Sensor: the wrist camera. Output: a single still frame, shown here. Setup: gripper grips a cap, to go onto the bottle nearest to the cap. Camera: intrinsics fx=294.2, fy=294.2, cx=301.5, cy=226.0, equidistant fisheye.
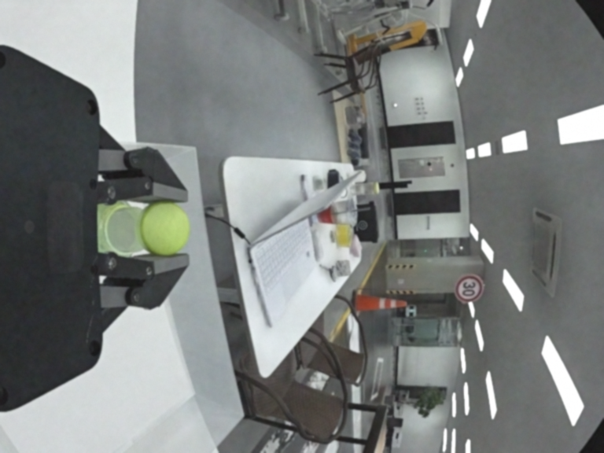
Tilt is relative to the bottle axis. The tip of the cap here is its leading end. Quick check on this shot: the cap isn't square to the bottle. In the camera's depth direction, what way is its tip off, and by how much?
Away from the camera, 20.8°

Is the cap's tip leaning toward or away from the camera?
It's leaning away from the camera.

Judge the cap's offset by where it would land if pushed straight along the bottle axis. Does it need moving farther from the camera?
No.

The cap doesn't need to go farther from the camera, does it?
No, it doesn't.

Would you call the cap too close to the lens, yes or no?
No
